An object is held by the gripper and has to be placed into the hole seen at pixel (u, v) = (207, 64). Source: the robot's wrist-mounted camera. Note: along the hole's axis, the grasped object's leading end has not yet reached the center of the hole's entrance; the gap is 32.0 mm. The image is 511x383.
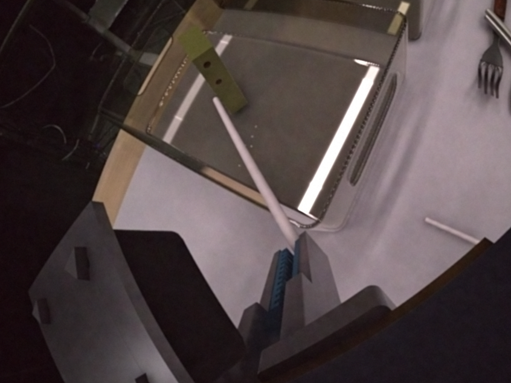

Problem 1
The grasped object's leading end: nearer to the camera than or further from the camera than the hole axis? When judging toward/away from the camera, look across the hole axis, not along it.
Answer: Further
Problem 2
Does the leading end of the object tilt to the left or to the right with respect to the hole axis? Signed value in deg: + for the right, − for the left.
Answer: 3.1
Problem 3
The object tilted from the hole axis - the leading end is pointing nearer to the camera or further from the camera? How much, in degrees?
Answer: Further, 9.5°
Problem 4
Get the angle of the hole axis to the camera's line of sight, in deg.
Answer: 41.3°
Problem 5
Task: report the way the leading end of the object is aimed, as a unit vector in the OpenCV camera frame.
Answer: [-0.49, -0.71, 0.51]
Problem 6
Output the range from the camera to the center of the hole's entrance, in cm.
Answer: 23.9 cm
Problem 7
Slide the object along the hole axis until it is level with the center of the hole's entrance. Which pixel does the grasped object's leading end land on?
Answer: (199, 74)
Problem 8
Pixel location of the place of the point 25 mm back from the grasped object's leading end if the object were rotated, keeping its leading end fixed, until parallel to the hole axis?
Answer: (230, 121)
